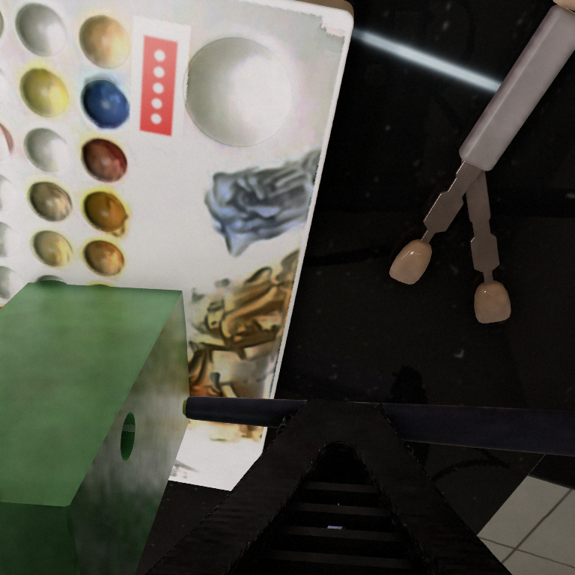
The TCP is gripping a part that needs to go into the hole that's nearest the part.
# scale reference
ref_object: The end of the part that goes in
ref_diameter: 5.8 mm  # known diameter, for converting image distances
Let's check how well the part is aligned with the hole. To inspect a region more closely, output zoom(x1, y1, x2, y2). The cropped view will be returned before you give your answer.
zoom(70, 270, 300, 500)
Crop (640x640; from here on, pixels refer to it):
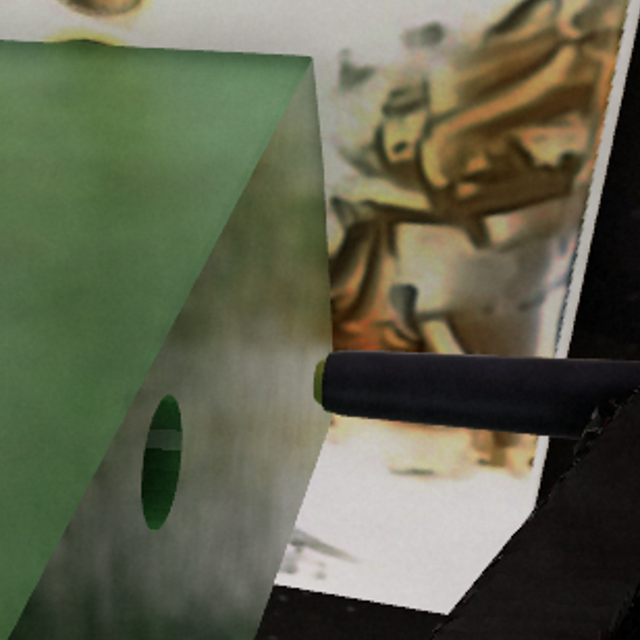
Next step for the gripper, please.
Shift the part 6.5 mm toward the bottom of the picture and 7.5 mm toward the viewer. Then guide it straight in.
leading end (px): [317, 381]
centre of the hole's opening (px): [162, 462]
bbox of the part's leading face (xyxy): [310, 350, 324, 412]
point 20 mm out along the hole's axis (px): [439, 480]
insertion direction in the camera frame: [-1.00, -0.05, 0.06]
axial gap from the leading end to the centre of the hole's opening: 9.1 mm
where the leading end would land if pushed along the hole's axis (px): [200, 373]
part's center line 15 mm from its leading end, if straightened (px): [513, 393]
